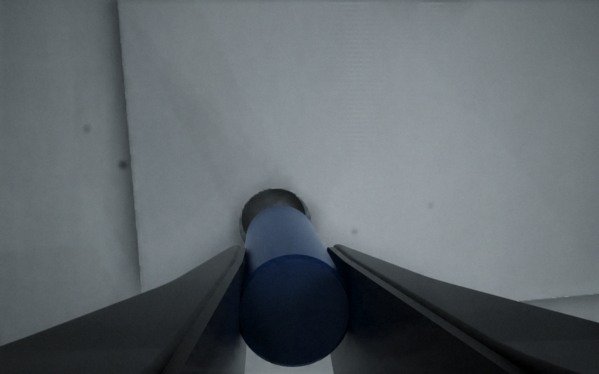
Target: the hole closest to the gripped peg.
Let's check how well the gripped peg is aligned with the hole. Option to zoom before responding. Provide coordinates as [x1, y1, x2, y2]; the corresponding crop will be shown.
[230, 180, 400, 350]
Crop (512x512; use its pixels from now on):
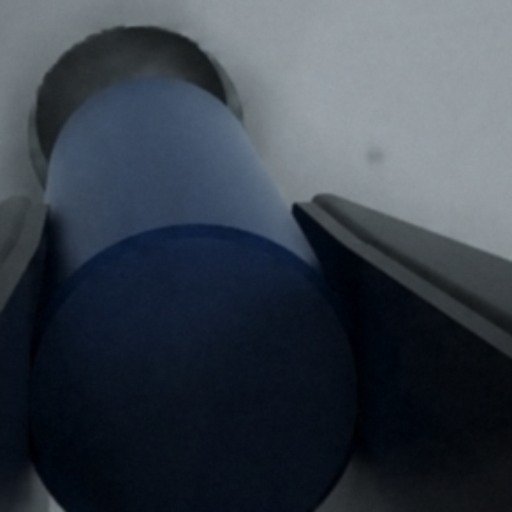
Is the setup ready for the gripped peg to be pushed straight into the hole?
Not yet. Tilt the gripped peg's back end 4° toward the top of the picture, pivoting on its leading end. Move the gripped peg 1 mm to the left and 3 mm toward the top of the picture. Then slide it straight in.
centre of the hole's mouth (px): [136, 133]
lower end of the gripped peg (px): [152, 178]
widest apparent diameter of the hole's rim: 216 px
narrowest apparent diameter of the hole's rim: 211 px
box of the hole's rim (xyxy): [30, 28, 242, 239]
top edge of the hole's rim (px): [136, 25]
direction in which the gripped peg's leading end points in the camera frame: [-0.07, -0.10, 0.99]
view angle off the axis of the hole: 6°
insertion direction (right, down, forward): [-0.08, -0.03, 1.00]
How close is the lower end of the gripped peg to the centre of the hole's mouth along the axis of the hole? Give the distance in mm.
Unclear when looking along the axis: about 0 to 14 mm. A side view would help.
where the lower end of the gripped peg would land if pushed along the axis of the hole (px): [151, 173]
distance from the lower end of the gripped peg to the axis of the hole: 3 mm
